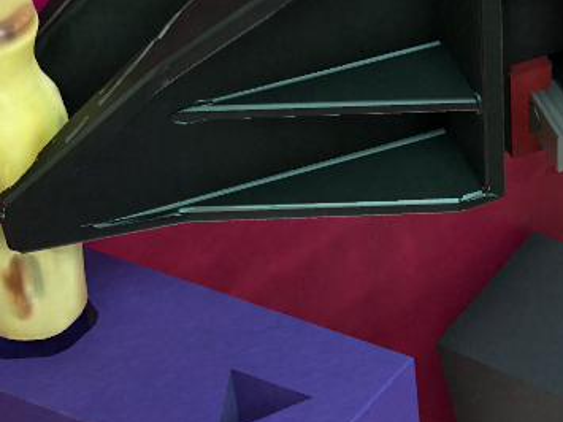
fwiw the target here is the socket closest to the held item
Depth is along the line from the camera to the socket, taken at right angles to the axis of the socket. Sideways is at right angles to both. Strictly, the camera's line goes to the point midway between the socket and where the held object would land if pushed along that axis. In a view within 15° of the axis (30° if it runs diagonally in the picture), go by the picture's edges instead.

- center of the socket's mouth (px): [36, 322]
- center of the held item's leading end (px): [35, 308]
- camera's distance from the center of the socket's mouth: 36.4 cm
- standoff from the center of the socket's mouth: 6.7 mm
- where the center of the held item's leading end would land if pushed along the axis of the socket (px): [42, 337]

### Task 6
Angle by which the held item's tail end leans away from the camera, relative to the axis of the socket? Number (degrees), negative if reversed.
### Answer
-8

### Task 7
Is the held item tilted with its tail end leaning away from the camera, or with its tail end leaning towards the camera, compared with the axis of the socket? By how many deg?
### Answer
towards, 8°

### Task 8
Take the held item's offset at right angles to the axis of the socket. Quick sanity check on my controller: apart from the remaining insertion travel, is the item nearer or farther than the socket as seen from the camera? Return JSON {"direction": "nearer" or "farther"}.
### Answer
{"direction": "nearer"}

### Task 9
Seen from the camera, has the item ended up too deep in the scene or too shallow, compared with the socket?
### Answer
Too shallow

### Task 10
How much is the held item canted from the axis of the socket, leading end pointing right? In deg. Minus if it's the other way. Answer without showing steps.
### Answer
-2
